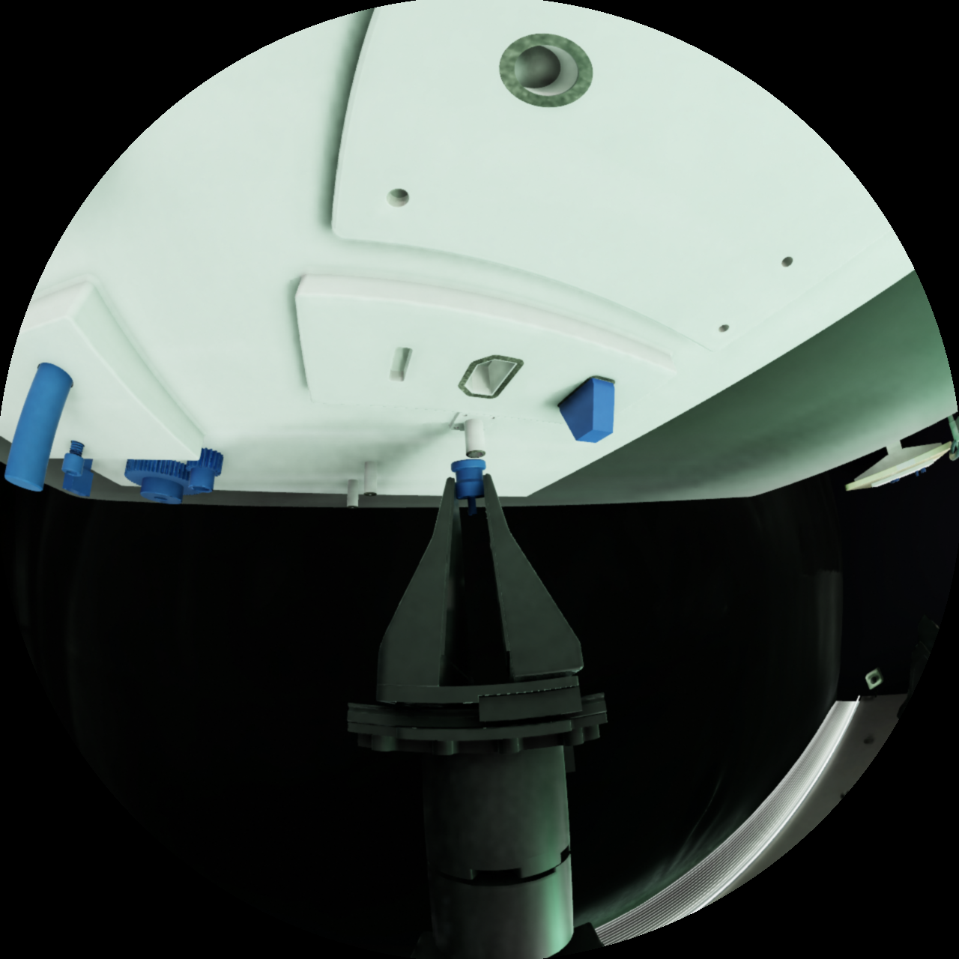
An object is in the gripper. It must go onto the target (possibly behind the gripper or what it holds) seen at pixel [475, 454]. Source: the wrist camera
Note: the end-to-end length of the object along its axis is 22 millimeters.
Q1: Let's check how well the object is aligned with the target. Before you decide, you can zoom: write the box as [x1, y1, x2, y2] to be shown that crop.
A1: [410, 440, 510, 540]
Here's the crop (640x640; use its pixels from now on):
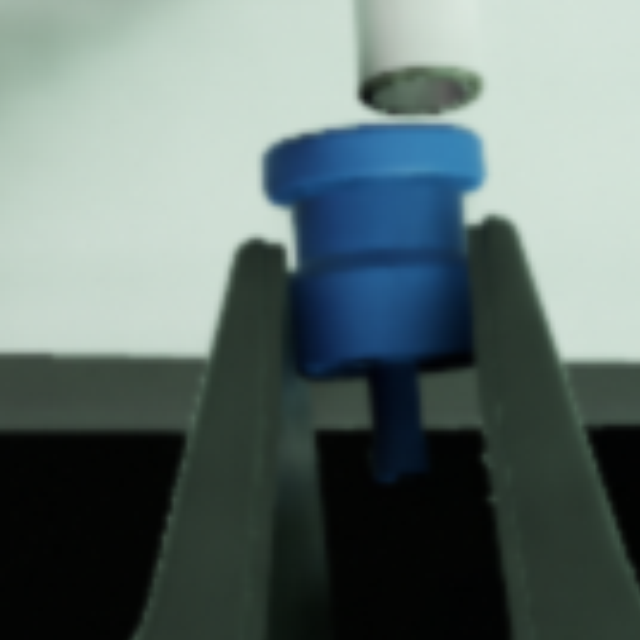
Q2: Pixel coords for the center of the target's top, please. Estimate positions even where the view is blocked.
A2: [421, 96]
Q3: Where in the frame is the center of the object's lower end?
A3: [371, 142]
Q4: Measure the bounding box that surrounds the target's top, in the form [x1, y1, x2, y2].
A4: [358, 73, 485, 118]
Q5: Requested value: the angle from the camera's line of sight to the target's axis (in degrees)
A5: 70°
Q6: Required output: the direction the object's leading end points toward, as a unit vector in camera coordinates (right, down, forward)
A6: [-0.09, -0.99, 0.14]
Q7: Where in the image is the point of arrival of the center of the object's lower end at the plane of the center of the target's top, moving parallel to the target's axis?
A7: [368, 98]
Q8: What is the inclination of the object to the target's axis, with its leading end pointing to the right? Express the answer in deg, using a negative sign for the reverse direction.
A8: -1
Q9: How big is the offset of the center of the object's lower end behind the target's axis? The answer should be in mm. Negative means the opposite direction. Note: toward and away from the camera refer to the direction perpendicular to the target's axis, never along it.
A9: 0
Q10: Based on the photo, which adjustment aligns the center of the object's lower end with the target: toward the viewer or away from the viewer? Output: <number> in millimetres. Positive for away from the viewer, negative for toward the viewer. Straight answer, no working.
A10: 0
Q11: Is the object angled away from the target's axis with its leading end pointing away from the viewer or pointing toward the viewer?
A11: toward
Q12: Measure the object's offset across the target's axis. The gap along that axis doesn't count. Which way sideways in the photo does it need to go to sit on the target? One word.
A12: right
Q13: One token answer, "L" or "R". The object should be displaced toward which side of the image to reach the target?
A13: R
